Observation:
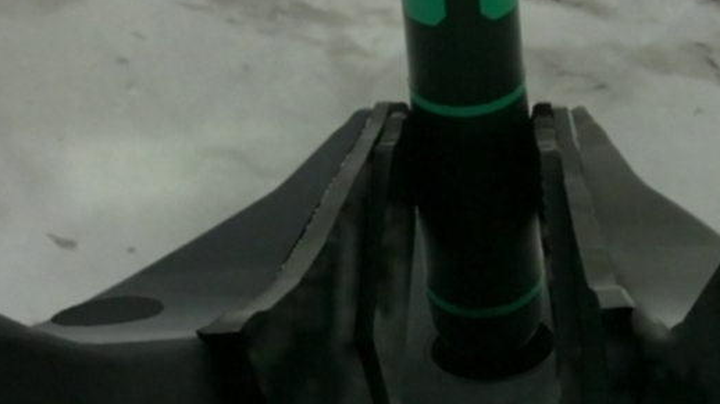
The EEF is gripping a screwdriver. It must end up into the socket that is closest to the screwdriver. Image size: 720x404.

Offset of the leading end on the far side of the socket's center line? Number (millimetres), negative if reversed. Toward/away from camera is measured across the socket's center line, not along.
3.1
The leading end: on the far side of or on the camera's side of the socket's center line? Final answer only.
far side
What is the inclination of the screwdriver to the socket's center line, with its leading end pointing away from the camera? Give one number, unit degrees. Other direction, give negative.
17
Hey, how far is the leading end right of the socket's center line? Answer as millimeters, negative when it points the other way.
-0.3
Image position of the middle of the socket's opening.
x=492, y=344
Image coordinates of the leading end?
x=488, y=323
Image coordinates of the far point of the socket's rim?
x=489, y=313
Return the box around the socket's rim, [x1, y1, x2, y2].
[430, 313, 554, 379]
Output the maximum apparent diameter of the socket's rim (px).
125 px
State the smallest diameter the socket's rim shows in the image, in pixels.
65 px
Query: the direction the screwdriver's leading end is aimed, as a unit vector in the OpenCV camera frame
[0.03, 0.82, 0.57]
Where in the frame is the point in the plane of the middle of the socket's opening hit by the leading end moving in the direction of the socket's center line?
x=489, y=335
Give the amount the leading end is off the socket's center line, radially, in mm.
3.1 mm
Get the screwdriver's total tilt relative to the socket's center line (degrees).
17°
